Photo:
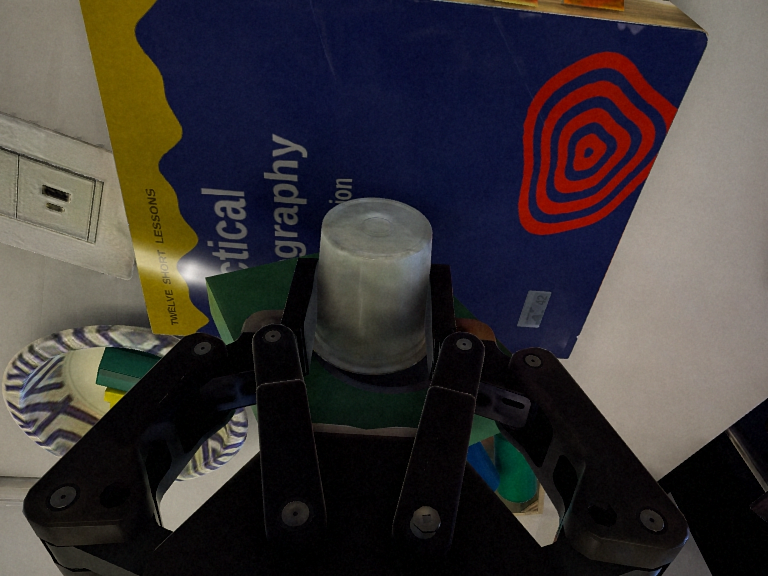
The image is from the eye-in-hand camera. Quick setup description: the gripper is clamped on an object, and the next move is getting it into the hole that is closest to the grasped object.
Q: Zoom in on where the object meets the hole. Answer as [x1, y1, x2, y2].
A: [200, 190, 470, 460]
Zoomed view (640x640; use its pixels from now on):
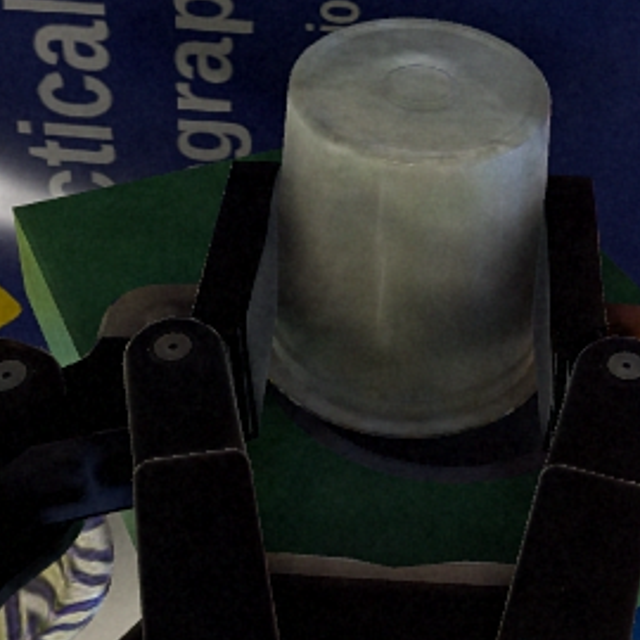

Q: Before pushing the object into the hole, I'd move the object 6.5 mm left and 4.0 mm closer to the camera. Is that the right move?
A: No. That move goes the wrong way. Swing the object's tail end 3° farther from the camera, pivoting on its leading end. Shift the object 6.5 mm right and 4.0 mm closer to the camera. Then slide it straight in.
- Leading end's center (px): [403, 318]
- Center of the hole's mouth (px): [441, 346]
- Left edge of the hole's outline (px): [280, 333]
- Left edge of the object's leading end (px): [247, 305]
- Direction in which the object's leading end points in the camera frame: [-0.07, 0.76, 0.64]
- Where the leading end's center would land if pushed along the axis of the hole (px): [403, 327]
